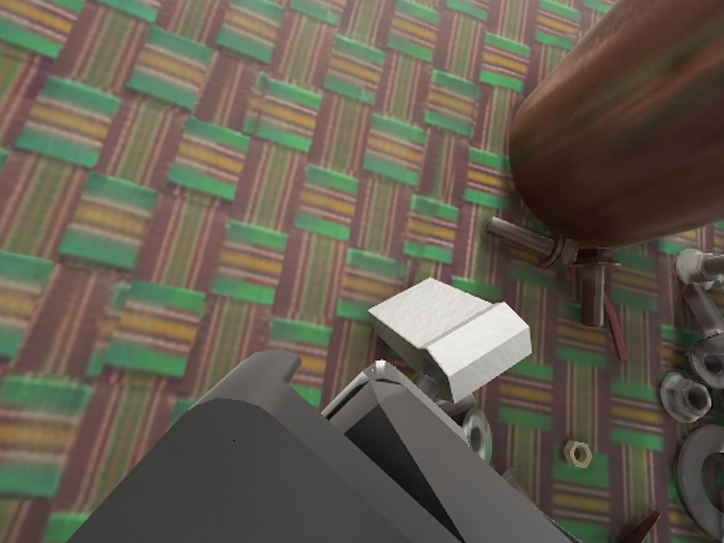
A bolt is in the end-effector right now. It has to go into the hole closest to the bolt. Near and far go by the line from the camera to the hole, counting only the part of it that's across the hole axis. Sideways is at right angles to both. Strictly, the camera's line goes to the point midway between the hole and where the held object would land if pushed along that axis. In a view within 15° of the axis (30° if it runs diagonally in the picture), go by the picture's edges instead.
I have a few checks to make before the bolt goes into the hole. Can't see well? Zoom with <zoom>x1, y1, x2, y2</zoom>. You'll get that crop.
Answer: <zoom>370, 300, 520, 450</zoom>
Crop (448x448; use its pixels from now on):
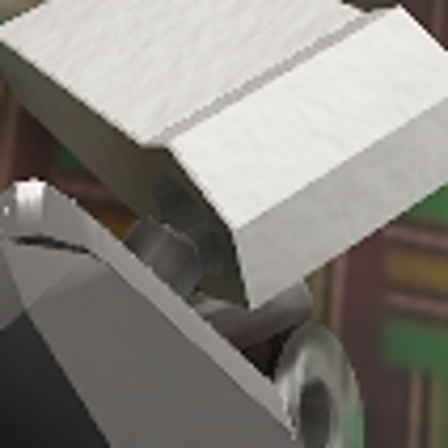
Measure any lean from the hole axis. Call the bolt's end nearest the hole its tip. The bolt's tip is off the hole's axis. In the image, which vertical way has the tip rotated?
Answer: Up
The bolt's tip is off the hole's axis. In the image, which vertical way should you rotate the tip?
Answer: Down
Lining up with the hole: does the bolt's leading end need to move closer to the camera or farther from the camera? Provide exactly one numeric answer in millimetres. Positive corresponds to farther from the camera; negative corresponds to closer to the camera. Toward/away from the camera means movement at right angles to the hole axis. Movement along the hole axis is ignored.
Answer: -1.5
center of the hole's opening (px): (186, 223)
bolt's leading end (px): (173, 240)
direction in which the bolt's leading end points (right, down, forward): [0.61, -0.66, 0.43]
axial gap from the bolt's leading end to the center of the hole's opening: 2.2 mm
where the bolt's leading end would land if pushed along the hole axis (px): (187, 231)
